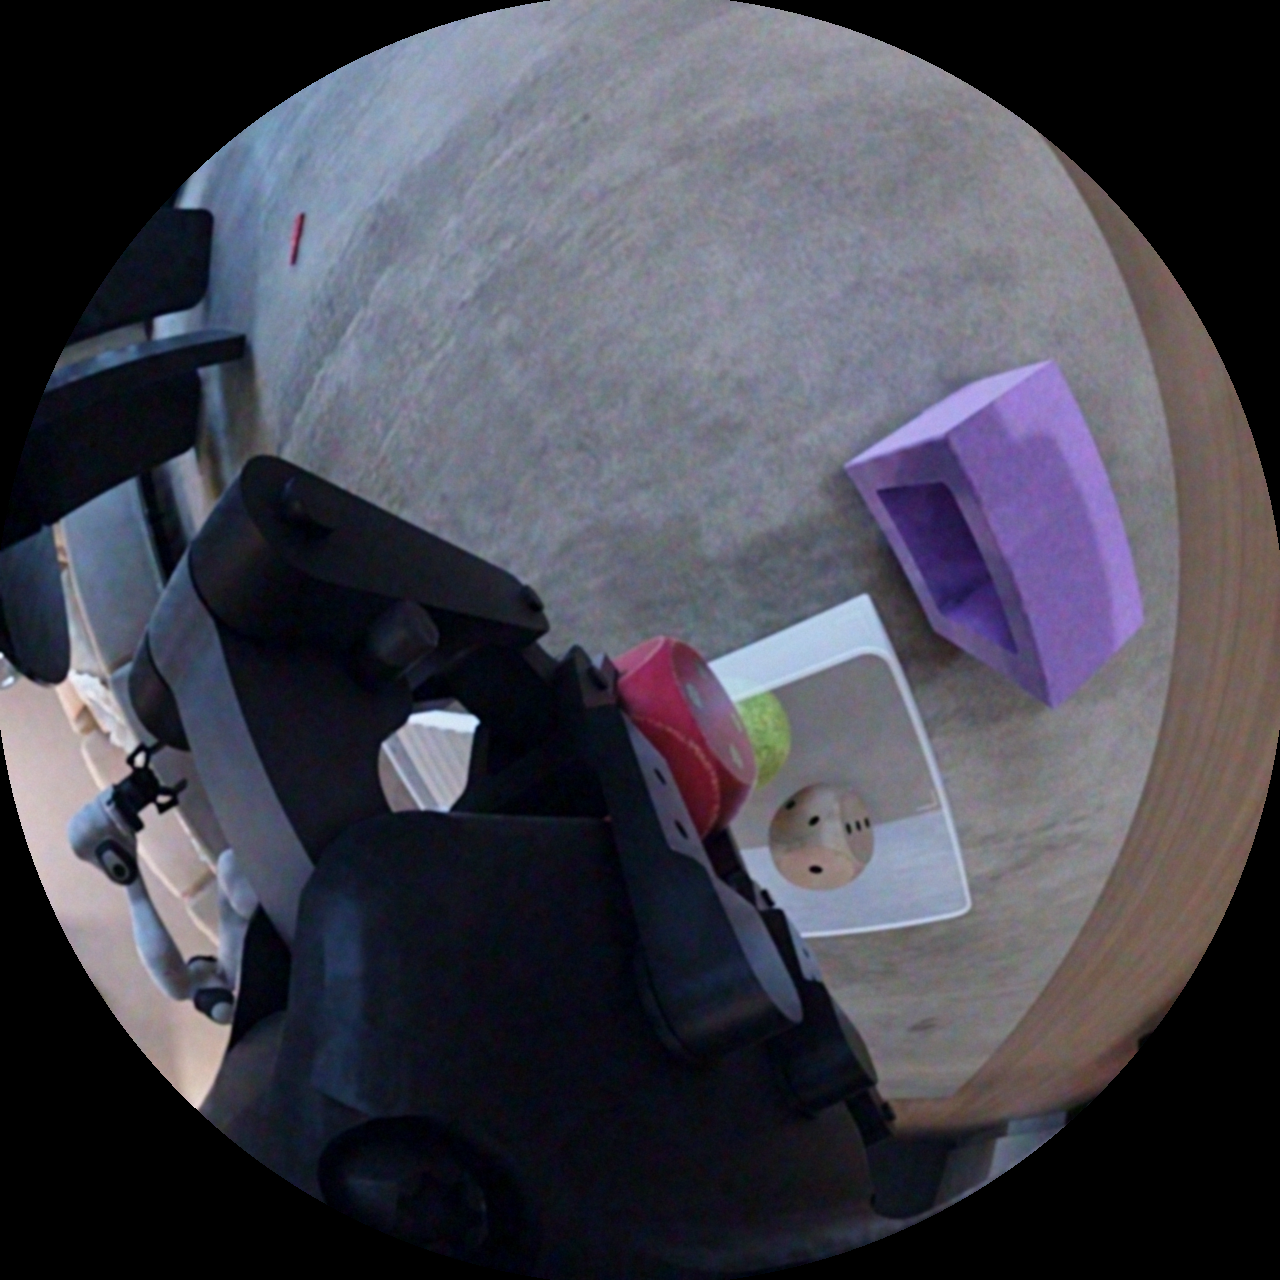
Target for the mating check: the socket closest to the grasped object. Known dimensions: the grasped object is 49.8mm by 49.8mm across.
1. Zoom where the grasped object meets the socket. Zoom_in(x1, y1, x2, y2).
zoom_in(330, 140, 1100, 910)
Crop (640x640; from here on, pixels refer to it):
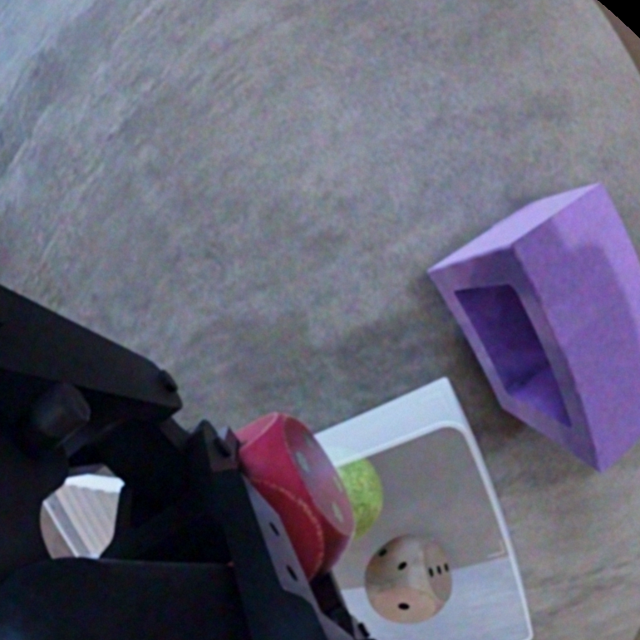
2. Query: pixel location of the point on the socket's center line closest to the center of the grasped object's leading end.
(331, 469)
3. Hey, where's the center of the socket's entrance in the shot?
(510, 350)
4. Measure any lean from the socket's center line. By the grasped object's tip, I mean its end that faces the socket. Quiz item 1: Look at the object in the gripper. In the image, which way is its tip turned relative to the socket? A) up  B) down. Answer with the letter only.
B
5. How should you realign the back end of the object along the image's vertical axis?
Tilt it down
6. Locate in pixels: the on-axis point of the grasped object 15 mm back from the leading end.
(285, 493)
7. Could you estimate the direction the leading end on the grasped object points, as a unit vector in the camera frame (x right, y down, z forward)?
[0.80, -0.51, -0.32]
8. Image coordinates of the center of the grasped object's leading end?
(322, 473)
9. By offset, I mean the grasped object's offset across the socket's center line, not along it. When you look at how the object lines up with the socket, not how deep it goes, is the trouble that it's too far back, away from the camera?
No
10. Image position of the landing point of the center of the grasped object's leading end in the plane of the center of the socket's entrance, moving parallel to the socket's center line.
(523, 340)
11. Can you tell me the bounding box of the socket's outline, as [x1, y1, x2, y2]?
[452, 283, 573, 430]
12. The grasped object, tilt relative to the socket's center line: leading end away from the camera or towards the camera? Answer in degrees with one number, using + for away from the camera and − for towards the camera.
-1
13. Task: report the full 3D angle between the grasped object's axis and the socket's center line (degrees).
2
